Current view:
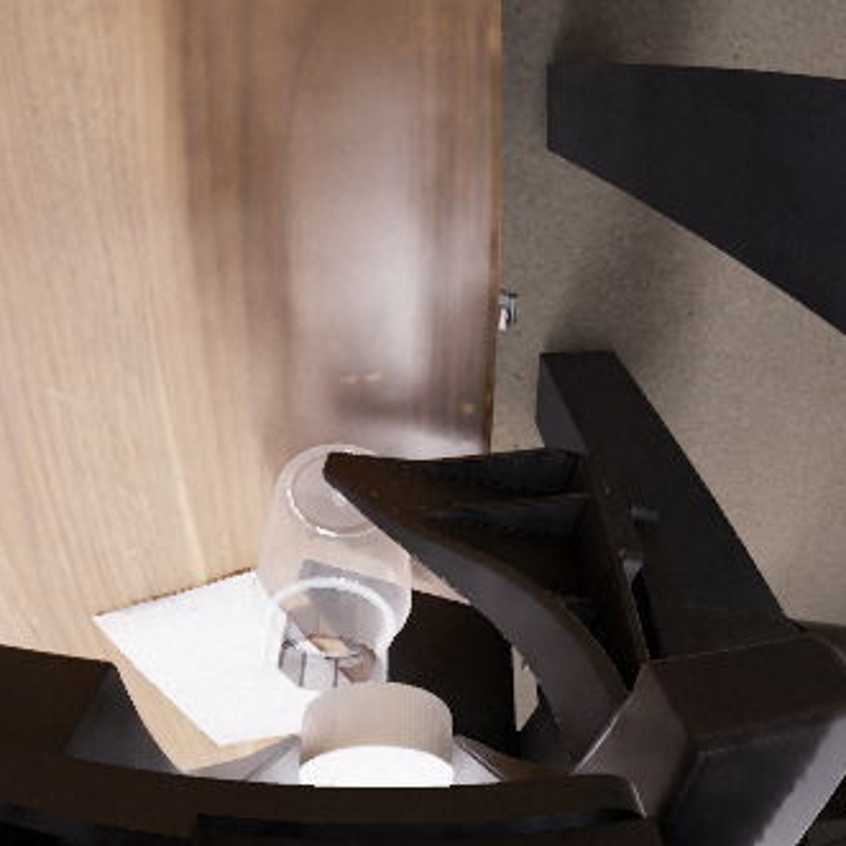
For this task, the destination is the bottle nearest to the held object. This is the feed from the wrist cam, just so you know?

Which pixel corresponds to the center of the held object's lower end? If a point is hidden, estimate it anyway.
[376, 722]

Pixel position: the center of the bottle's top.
[325, 666]

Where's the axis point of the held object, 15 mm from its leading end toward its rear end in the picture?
[376, 773]

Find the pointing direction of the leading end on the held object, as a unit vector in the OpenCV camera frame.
[0.02, -0.45, 0.89]

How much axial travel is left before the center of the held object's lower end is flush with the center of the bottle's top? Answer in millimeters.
14.4 mm

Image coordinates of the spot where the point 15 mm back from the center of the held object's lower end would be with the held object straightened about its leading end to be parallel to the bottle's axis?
[375, 772]

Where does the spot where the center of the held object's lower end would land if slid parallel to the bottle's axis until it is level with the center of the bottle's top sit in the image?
[377, 678]

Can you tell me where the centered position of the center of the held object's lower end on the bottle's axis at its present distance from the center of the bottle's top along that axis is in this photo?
[320, 710]

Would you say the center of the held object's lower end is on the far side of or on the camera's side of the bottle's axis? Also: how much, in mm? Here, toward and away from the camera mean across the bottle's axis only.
far side, 4.1 mm

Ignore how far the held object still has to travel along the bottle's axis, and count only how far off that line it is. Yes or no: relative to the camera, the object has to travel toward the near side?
Yes

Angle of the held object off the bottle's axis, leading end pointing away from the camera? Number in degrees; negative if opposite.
-1.7

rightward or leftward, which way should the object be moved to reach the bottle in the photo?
leftward

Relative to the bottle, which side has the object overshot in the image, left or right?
Right

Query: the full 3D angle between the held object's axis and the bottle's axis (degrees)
1.9°

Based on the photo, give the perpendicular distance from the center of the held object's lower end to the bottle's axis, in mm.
14.4 mm
